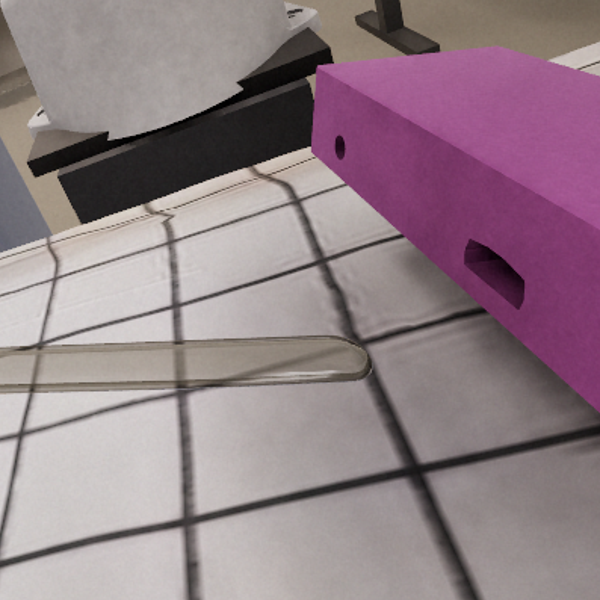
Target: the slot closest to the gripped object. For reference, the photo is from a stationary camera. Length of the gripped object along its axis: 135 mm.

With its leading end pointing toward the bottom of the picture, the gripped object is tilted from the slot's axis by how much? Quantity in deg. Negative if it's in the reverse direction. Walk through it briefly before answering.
Leading end at [368, 355]
50 mm back along its center line: [38, 371]
If it were straight, that would be at [41, 401]
The difference has a component of 30.2 px toward the top of the picture
At about 7.02 px/mm, that's 30.2 / 7.02 = 4.3 mm
Its tail end leans asin(4.3 / 50) = 5° that way, so its leading end points toward the bottom of the picture
Final answer: +5
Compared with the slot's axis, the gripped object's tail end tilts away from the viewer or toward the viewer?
toward
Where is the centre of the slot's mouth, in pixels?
[493, 270]
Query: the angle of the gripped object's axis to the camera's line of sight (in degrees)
63°
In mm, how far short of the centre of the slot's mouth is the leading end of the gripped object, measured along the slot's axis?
22.9 mm
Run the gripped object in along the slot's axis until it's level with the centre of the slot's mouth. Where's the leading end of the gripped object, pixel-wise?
[511, 335]
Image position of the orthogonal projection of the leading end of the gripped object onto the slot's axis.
[353, 288]
